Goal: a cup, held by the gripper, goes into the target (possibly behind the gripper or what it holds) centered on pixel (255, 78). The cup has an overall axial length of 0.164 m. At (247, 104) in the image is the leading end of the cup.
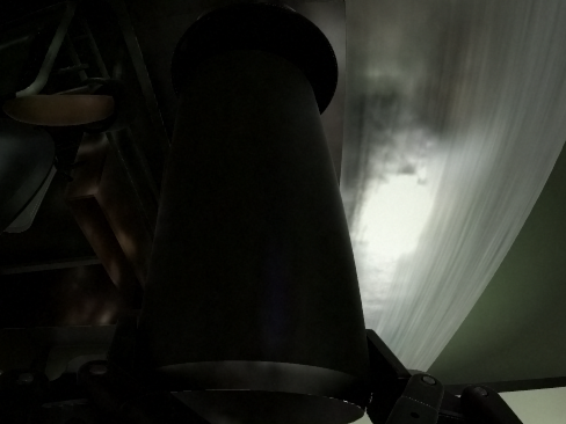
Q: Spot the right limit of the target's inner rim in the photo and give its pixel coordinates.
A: (334, 75)
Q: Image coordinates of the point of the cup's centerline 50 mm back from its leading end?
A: (251, 171)
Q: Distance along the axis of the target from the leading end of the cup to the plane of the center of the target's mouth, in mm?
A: 4.0 mm
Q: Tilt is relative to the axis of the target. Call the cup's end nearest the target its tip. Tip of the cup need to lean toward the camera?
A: No
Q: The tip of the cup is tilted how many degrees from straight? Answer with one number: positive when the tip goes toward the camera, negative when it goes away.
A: +5°
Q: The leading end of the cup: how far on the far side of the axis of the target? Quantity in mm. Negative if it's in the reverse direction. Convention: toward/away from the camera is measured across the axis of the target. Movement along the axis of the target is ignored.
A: 13.6
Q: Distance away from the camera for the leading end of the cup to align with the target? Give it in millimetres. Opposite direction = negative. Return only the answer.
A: -13.6
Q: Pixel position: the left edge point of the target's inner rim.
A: (176, 86)
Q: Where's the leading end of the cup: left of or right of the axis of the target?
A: left
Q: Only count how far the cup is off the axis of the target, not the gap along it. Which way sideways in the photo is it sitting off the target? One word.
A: left
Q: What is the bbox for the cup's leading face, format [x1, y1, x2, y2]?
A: [179, 48, 314, 150]
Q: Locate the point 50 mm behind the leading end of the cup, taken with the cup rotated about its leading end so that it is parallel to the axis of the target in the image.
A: (252, 164)
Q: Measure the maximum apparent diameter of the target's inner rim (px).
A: 159 px
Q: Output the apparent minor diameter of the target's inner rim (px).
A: 131 px
